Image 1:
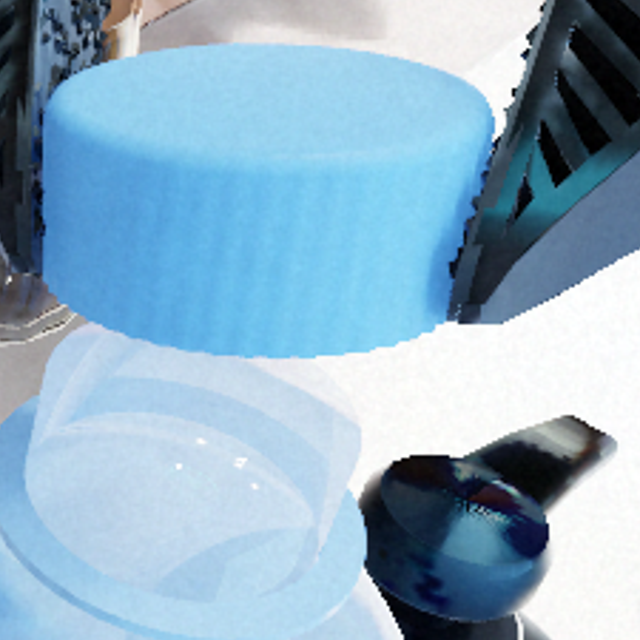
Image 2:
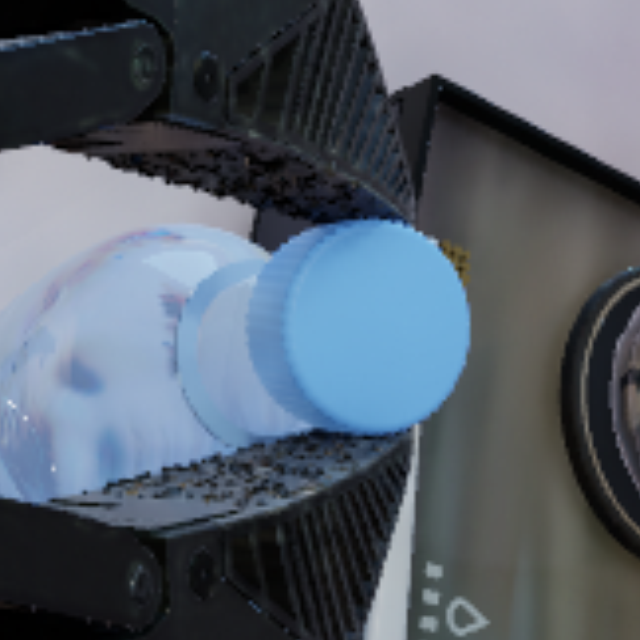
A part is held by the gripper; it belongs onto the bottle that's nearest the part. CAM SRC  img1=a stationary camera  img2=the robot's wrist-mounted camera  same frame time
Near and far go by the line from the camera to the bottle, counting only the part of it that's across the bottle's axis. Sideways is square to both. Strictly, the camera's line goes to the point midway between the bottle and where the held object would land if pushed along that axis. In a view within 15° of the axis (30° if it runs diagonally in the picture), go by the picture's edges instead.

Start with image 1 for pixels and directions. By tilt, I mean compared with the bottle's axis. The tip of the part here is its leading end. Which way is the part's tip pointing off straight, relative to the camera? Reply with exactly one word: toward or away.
toward
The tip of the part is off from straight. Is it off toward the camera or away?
toward
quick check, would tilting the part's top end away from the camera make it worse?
yes
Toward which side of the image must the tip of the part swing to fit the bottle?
Left
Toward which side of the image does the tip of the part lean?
Right
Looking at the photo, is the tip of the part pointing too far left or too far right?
It's pointing too far right.
